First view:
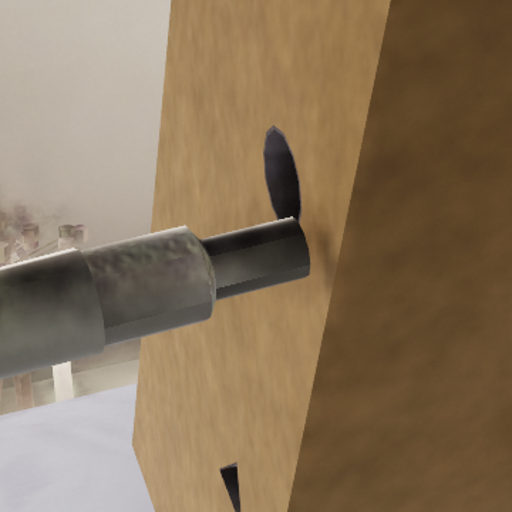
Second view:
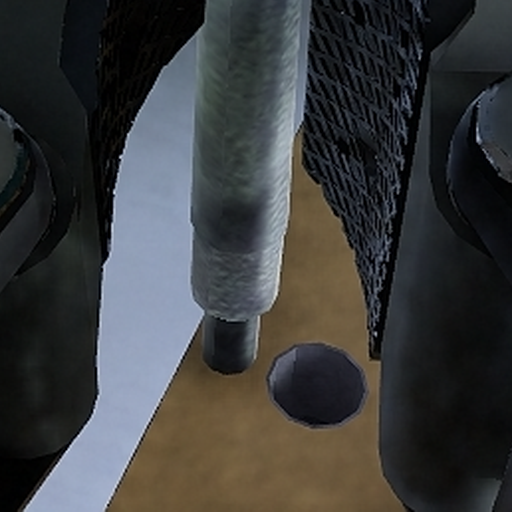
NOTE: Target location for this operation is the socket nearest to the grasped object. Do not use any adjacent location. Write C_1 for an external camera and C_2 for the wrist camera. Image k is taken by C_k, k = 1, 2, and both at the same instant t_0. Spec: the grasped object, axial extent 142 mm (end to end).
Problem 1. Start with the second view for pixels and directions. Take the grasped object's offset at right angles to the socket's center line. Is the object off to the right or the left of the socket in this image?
The left

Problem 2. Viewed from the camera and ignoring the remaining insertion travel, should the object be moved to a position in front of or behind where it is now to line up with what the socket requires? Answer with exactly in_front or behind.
in_front

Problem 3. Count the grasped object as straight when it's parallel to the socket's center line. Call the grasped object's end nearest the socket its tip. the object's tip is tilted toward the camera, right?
yes

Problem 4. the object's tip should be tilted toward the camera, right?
no
